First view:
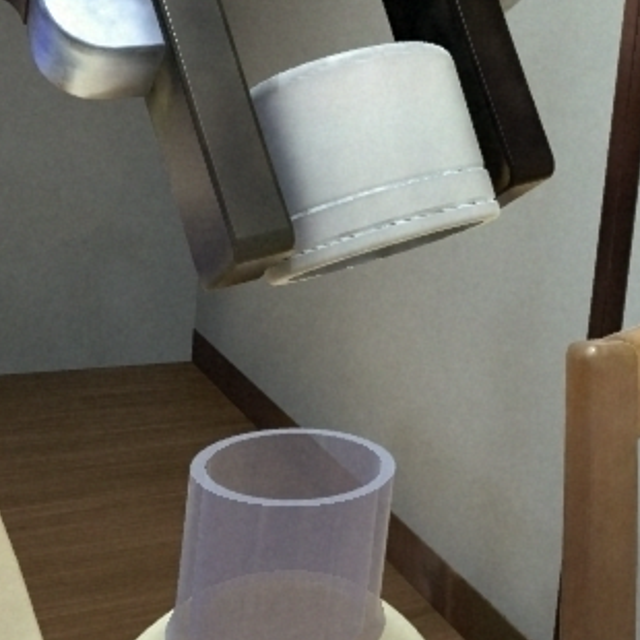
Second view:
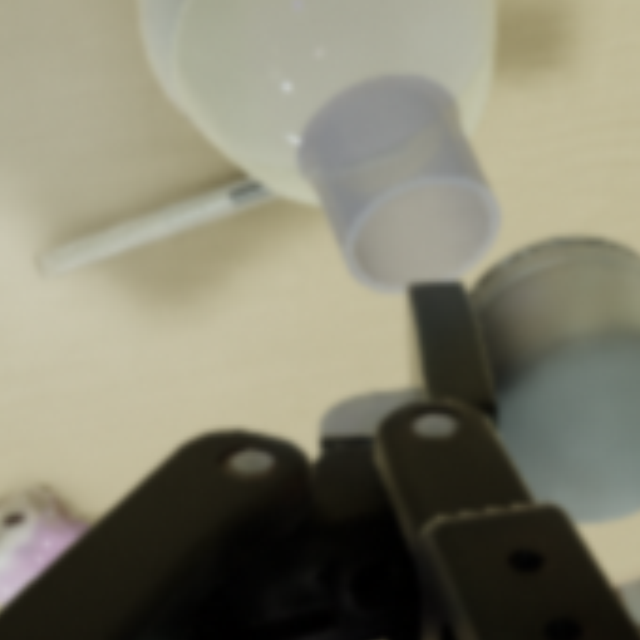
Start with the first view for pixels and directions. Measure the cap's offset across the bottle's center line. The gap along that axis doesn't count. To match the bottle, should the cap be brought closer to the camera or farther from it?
Closer

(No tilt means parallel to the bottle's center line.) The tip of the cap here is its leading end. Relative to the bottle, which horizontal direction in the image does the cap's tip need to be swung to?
Left

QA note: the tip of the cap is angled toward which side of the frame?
Right

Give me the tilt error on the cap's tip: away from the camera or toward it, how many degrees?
Toward the camera, 15.1°

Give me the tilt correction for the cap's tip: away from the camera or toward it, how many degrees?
Away from the camera, 15.1°

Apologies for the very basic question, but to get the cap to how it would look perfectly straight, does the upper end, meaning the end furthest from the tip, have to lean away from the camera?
No

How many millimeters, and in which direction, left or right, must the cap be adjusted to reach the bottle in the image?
9.4 mm, left
